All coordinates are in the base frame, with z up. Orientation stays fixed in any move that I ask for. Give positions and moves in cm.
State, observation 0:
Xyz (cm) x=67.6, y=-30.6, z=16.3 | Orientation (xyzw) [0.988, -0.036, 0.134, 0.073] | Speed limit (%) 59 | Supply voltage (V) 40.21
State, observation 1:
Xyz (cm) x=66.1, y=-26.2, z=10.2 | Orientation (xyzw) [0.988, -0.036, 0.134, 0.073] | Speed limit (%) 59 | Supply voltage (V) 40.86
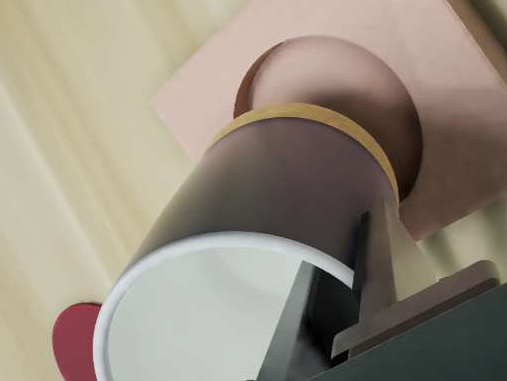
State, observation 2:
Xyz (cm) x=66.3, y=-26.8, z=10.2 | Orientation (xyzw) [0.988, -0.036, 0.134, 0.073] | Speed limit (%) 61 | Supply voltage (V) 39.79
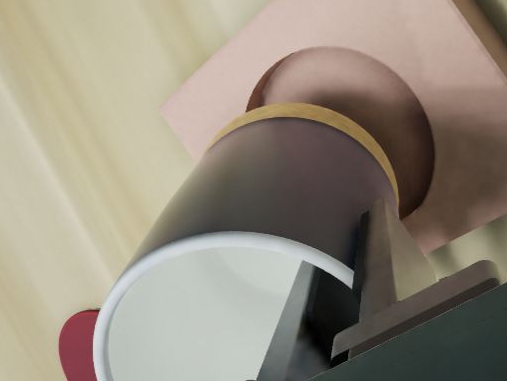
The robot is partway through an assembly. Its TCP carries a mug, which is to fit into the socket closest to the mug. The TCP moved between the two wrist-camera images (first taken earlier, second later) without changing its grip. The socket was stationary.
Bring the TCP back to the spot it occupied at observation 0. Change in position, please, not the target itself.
x=1.3, y=-3.8, z=6.1
